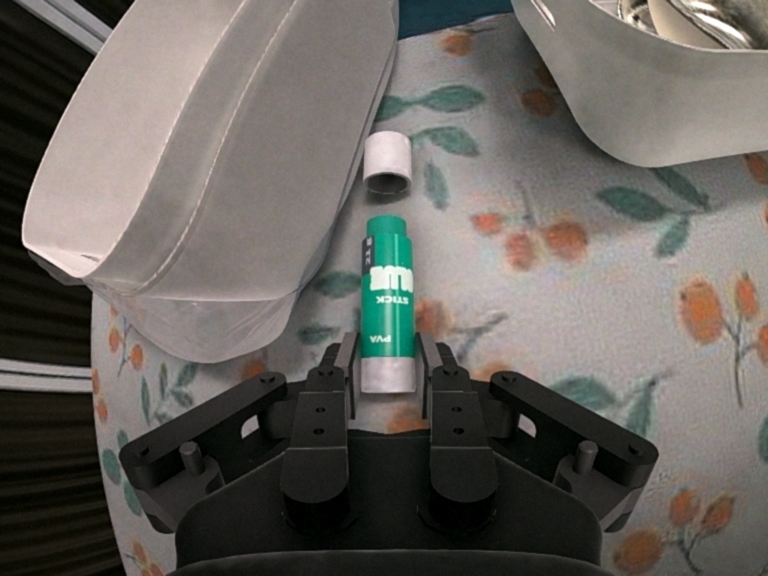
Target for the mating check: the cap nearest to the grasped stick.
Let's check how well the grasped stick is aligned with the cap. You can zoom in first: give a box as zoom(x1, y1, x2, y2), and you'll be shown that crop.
zoom(210, 120, 480, 390)
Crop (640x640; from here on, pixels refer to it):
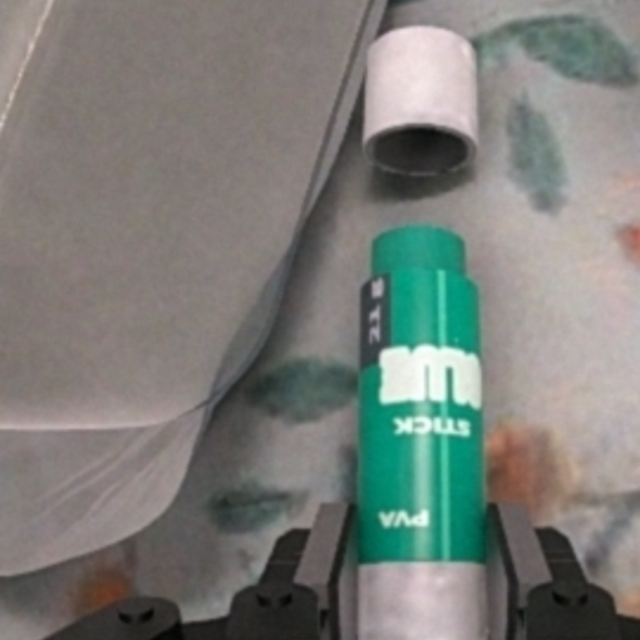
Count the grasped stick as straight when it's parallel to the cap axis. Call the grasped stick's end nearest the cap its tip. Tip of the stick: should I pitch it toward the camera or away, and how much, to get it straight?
Toward, 4°
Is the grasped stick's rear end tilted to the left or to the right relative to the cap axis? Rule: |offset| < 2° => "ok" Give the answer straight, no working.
ok
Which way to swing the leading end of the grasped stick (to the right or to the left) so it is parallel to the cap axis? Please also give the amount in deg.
1° right
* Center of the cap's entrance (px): (420, 151)
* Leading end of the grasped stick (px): (418, 246)
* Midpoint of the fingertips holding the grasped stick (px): (422, 566)
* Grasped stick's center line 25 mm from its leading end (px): (419, 361)
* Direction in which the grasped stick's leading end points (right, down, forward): [-0.01, -0.96, 0.27]
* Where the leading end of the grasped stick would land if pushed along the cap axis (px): (419, 156)
